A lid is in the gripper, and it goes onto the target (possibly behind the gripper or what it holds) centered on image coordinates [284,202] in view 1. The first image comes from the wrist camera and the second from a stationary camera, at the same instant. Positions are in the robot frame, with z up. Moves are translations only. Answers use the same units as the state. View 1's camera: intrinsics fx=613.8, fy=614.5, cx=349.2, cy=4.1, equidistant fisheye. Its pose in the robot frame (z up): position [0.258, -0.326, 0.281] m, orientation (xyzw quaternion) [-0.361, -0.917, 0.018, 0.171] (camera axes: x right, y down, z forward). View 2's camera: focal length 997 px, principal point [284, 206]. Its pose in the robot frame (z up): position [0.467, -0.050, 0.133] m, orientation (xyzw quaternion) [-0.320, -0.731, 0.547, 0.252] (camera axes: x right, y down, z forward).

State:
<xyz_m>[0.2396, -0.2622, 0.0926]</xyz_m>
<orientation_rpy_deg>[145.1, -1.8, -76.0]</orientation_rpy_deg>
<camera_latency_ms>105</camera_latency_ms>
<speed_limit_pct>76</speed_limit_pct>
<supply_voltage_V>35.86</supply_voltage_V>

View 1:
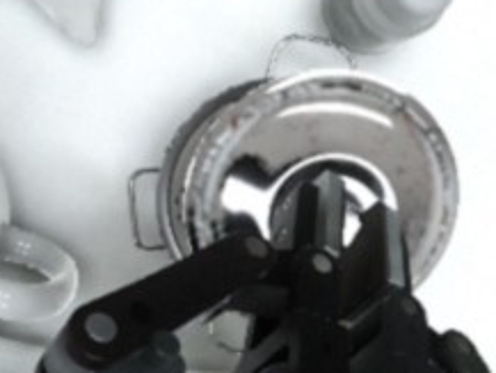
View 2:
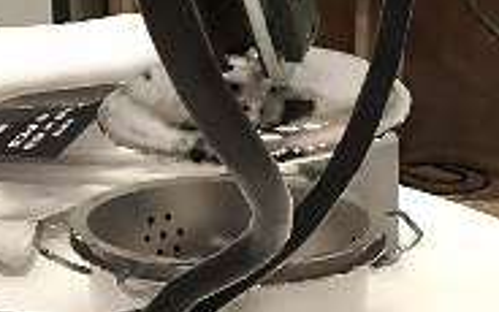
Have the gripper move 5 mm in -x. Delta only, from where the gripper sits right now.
[-0.0050, 0.0000, 0.0000]
